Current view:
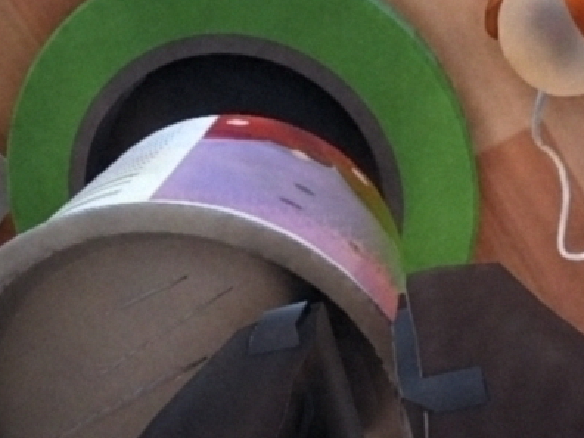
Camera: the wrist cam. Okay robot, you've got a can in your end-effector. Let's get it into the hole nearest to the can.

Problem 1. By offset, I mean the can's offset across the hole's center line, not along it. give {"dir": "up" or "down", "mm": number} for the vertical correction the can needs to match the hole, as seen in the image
{"dir": "up", "mm": 6}
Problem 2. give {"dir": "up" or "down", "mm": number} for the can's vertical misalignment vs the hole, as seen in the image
{"dir": "down", "mm": 6}
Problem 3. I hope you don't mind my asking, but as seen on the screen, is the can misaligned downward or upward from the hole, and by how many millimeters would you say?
Downward, 6 mm
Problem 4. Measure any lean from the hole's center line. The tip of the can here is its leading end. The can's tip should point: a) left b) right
b
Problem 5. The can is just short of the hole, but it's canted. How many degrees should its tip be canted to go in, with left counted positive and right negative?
-4.5°
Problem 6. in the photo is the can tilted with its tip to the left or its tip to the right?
left
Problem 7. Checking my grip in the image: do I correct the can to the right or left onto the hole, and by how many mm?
Left, 7 mm
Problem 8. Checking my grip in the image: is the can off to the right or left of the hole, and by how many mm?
Right, 7 mm
